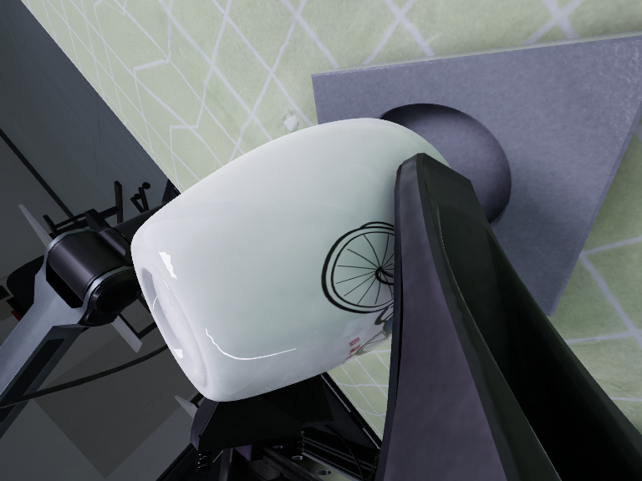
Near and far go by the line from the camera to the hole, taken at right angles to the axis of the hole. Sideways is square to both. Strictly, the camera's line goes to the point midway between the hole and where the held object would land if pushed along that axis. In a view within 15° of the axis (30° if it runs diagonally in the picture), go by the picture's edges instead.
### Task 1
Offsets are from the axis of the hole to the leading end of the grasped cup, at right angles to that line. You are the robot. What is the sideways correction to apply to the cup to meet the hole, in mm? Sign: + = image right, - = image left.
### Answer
+5.0 mm

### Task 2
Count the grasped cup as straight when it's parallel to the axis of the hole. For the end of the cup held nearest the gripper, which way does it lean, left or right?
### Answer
left

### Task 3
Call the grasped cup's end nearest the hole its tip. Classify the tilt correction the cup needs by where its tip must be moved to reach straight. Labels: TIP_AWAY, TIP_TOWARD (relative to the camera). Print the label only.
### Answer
TIP_TOWARD

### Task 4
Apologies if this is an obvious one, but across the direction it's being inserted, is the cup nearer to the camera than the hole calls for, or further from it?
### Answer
nearer
